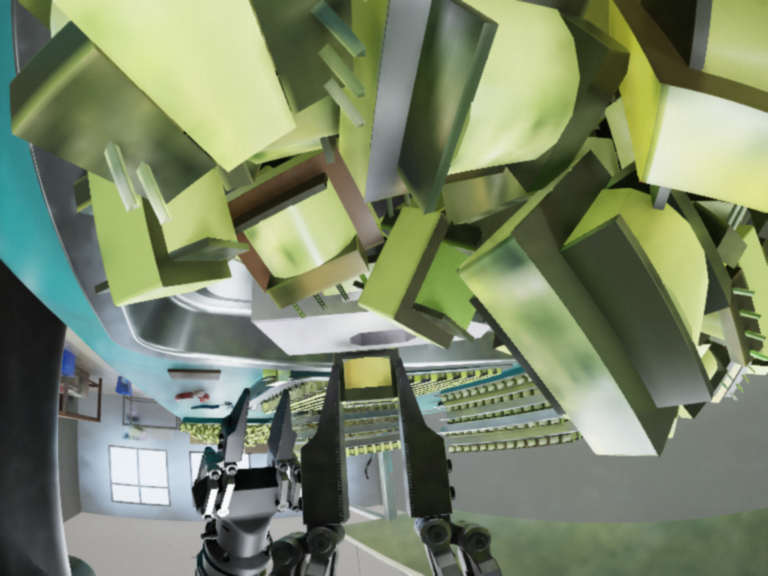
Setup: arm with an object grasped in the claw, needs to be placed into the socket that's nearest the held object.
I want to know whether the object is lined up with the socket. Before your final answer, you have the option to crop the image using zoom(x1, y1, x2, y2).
zoom(290, 250, 460, 420)
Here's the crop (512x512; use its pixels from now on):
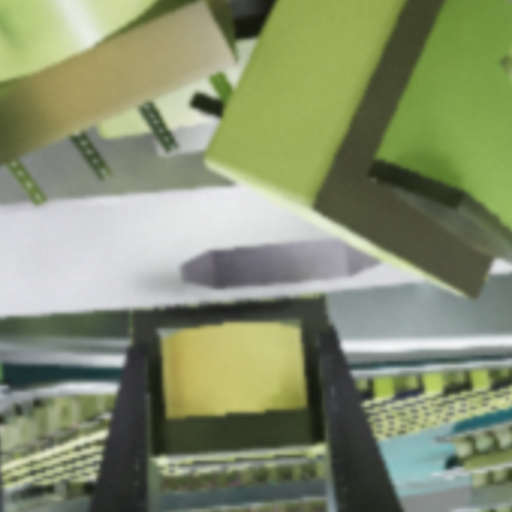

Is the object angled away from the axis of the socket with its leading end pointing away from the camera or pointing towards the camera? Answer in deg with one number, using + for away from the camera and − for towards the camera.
1

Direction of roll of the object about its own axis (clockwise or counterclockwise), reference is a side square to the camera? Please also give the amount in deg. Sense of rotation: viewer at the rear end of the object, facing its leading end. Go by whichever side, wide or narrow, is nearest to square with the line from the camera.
1° counterclockwise

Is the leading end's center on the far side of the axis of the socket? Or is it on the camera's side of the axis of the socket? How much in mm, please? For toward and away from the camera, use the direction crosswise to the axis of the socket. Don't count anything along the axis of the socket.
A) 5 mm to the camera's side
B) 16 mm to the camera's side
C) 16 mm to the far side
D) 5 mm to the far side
D

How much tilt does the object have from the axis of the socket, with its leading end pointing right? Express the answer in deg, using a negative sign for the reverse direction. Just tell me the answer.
1

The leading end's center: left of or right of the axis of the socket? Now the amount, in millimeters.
7 mm left

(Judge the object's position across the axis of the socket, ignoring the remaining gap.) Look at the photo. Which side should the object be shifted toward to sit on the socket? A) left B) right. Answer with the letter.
B
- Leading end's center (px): x=229, y=309
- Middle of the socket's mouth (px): x=283, y=264
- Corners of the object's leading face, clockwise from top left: x=130, y=309, x=326, y=294, x=323, y=308, x=137, y=322
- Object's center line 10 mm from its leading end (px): x=235, y=387
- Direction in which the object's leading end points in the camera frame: [-0.09, -0.91, 0.40]

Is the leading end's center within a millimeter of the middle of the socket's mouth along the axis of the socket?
No
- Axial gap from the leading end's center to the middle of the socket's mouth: 4 mm
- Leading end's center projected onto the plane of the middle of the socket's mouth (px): x=226, y=279
